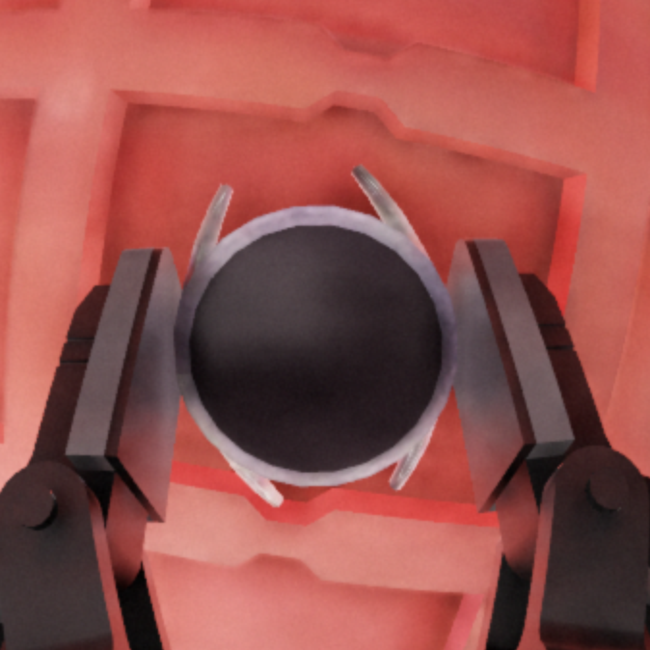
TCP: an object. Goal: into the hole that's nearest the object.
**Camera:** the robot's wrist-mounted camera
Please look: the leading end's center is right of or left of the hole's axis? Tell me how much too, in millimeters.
1.1 mm left
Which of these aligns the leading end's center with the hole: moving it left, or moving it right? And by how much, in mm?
1.1 mm right
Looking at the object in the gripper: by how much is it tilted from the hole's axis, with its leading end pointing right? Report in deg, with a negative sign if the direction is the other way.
-1
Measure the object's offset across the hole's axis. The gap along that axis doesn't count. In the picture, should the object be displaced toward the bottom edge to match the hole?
No
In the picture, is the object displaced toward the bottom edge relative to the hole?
Yes
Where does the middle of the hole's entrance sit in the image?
[321, 317]
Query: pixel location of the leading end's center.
[315, 342]
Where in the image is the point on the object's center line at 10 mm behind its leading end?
[316, 353]
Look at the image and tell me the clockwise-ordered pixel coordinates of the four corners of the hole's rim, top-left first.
[113, 66], [591, 151], [502, 546], [66, 478]
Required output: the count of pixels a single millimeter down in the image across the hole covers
5.6
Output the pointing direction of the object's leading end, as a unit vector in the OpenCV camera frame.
[-0.01, -0.19, 0.98]
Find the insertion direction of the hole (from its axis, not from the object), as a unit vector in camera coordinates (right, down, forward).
[0.00, -0.18, 0.98]
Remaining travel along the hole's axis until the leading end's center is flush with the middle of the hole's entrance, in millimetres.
Hard to tell from nearly end-on: probably 0 to 6 mm. A look from the side would help.
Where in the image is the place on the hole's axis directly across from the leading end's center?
[321, 318]
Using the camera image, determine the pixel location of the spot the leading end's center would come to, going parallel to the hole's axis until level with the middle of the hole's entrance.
[315, 340]
